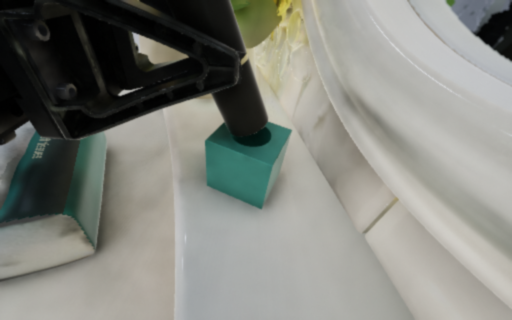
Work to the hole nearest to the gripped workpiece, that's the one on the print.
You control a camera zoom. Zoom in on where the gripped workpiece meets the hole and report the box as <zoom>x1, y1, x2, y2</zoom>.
<zoom>160, 0, 360, 200</zoom>
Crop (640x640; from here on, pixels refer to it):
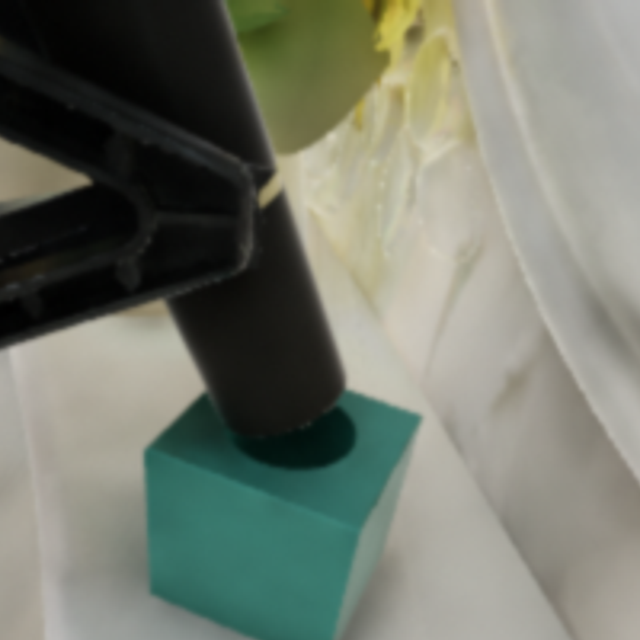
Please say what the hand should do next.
Swing the gripped workpiece's upper end 26 degrees right, pivoting on its lower end. Shift the gripped workpiece 2.0 mm right and 0.6 mm towards the camera. Then slide it straight in.
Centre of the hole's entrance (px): (291, 426)
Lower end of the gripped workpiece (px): (284, 397)
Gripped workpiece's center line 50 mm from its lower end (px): (164, 102)
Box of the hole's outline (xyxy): [224, 388, 356, 469]
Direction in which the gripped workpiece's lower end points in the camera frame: [0.31, 0.72, 0.62]
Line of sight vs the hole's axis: 54 degrees
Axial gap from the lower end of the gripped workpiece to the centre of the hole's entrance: 5.9 mm
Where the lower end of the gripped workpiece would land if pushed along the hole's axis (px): (280, 423)
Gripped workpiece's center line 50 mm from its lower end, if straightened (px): (322, 89)
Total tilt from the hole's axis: 26 degrees
